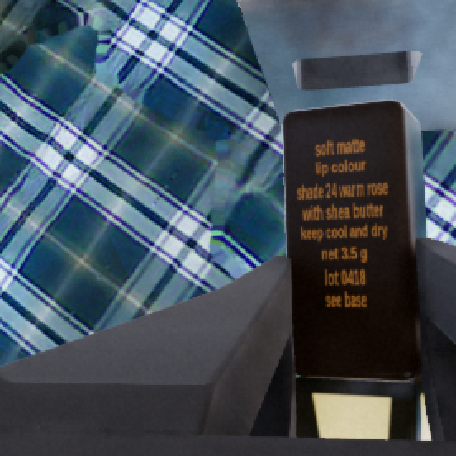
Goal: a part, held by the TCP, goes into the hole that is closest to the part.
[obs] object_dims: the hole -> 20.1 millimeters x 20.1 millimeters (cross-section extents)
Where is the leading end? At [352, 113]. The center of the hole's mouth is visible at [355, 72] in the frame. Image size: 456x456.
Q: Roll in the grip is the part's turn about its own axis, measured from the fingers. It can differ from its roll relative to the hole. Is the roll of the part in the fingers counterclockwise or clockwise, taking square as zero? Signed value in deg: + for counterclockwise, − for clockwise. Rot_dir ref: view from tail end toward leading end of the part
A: +15
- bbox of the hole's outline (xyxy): [292, 49, 423, 90]
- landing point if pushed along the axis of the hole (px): [350, 66]
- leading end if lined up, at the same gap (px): [357, 117]
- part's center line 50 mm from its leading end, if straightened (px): [367, 427]
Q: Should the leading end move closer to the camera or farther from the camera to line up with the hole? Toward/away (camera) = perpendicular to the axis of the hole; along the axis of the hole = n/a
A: farther
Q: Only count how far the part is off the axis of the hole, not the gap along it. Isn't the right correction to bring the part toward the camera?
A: No
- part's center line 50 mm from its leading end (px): [366, 426]
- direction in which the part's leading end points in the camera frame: [-0.02, -0.99, 0.11]
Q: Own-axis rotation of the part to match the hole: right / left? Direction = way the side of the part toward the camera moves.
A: right
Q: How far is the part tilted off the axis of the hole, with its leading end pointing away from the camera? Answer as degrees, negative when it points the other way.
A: -1
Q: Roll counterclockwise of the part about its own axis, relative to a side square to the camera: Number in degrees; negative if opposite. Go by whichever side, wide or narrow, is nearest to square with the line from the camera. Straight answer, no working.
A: +13
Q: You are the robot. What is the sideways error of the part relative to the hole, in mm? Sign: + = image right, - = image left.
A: -1 mm
